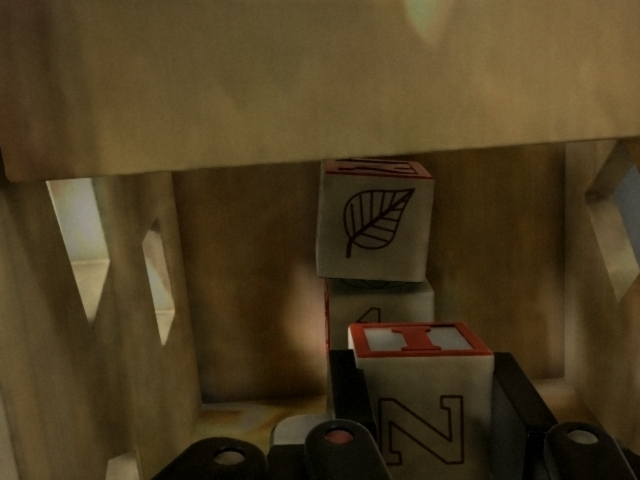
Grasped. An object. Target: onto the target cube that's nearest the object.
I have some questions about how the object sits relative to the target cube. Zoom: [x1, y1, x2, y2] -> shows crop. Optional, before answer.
[300, 220, 560, 480]
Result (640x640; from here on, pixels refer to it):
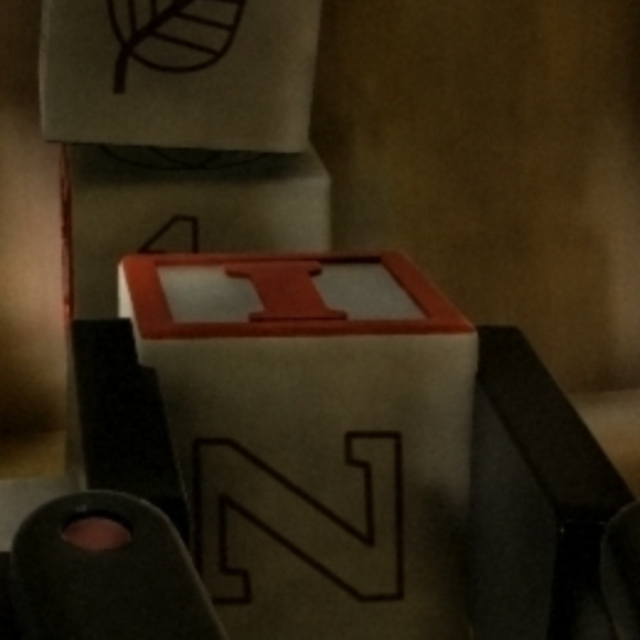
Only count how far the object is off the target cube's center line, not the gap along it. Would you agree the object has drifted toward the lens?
No
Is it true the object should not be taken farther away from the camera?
Yes
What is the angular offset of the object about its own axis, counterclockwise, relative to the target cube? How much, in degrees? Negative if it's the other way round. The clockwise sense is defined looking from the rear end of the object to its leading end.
-1
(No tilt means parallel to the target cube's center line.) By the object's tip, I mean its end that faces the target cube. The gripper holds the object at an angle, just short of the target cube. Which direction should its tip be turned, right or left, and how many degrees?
Right, 2 degrees
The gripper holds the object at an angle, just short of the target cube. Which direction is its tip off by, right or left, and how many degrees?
Left, 2 degrees
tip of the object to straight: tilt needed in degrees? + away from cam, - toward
-7°
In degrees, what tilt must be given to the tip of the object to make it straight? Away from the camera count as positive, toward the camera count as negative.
-7°
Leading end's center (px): (262, 396)
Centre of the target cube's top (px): (201, 305)
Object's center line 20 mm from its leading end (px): (292, 464)
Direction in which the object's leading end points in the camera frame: [-0.03, -0.13, 0.99]
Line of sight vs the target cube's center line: 23 degrees
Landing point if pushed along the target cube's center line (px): (236, 309)
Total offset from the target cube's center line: 4.1 mm
